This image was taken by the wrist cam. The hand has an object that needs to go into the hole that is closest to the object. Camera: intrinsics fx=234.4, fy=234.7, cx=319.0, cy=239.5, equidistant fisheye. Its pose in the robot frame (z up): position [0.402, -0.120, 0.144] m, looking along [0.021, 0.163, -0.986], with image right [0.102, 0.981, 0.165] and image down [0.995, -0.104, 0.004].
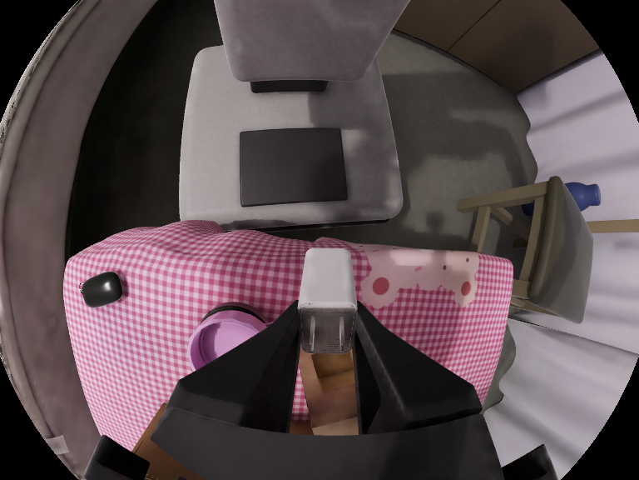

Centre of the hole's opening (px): (337, 365)
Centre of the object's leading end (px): (326, 323)
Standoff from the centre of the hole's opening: 31 mm
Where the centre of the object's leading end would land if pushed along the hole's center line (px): (335, 365)
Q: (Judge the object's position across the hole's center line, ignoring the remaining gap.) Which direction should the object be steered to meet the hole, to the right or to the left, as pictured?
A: It should be steered to the right.
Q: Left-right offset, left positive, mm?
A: 2 mm
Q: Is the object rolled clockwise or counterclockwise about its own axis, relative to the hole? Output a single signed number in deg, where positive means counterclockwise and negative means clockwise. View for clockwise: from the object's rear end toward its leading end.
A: -15
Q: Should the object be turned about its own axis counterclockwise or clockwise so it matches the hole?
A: Counterclockwise
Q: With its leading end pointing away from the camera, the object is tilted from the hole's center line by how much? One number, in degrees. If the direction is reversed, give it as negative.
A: 29
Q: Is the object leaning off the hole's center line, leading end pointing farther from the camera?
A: Yes
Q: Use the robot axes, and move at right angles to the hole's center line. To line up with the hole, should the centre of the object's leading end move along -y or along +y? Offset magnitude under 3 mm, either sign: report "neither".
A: neither
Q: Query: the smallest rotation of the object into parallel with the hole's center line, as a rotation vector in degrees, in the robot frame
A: [2, -29, 5]
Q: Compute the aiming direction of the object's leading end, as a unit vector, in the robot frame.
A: [0.87, 0.00, -0.49]
